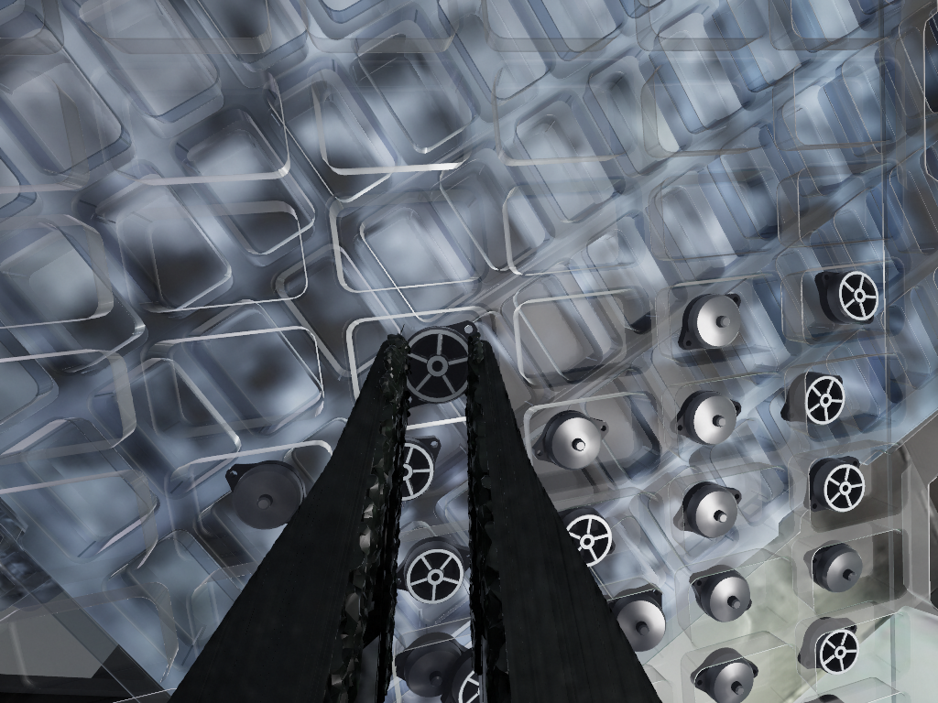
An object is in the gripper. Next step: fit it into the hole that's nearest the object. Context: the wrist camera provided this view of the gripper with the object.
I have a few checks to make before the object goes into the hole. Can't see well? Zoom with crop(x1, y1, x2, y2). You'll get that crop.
crop(240, 210, 540, 510)
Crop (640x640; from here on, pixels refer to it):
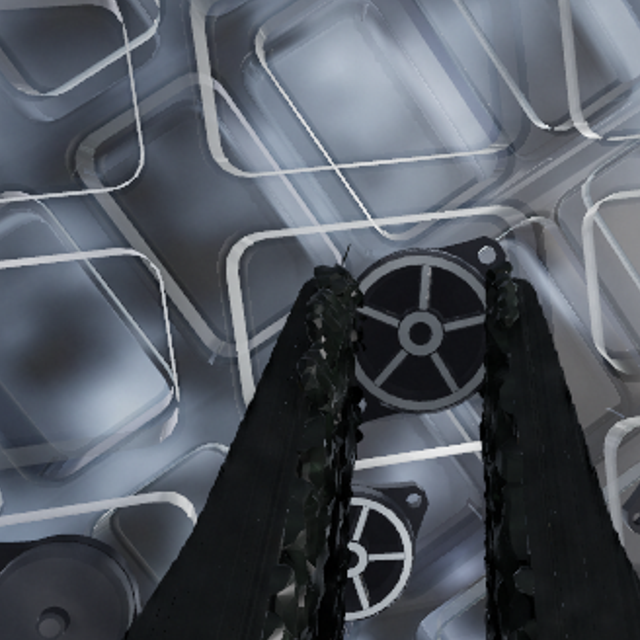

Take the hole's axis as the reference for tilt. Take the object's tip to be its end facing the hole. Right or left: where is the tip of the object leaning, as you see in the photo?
right

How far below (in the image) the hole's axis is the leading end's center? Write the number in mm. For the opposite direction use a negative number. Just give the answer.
0

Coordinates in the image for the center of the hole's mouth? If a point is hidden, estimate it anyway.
(393, 315)

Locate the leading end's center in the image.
(422, 328)

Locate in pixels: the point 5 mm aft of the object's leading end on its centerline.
(421, 332)

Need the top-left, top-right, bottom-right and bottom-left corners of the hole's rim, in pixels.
(217, 234), (534, 199), (555, 390), (245, 436)

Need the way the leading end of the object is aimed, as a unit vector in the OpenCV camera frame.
[-0.03, -0.06, 1.00]

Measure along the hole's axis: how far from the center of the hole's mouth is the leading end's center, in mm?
Hard to tell when looking along the axis: about 10 to 24 mm. A look from the side would help.

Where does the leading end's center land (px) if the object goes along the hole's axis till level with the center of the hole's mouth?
(408, 316)

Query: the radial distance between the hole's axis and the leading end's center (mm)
2
